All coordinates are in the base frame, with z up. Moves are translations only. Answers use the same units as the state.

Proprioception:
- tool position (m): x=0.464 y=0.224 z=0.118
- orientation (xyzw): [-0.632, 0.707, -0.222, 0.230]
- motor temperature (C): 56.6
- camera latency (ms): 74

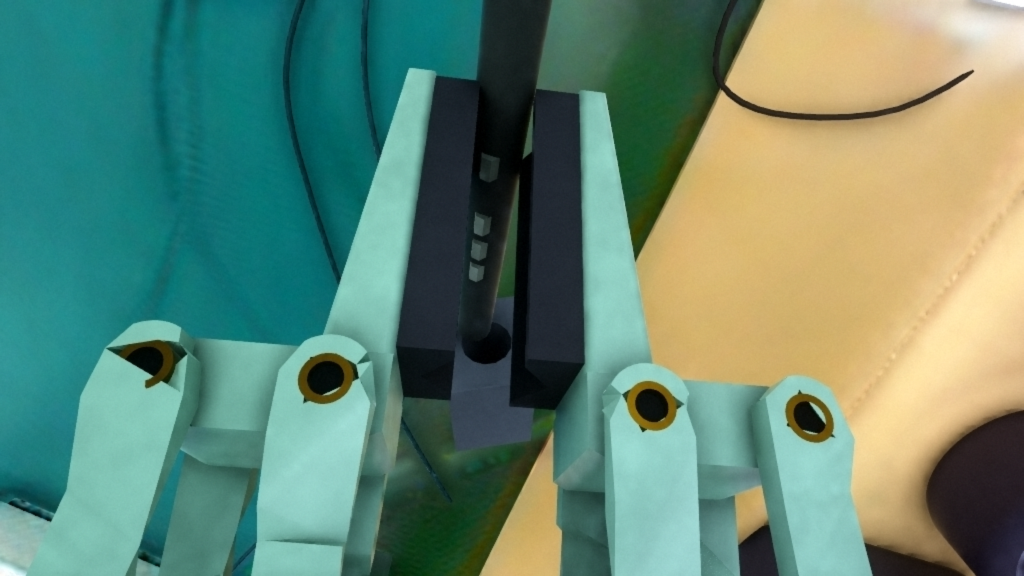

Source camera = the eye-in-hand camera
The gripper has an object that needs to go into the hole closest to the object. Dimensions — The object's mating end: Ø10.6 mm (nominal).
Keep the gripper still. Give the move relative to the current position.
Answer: x=0.000 y=0.000 z=0.000
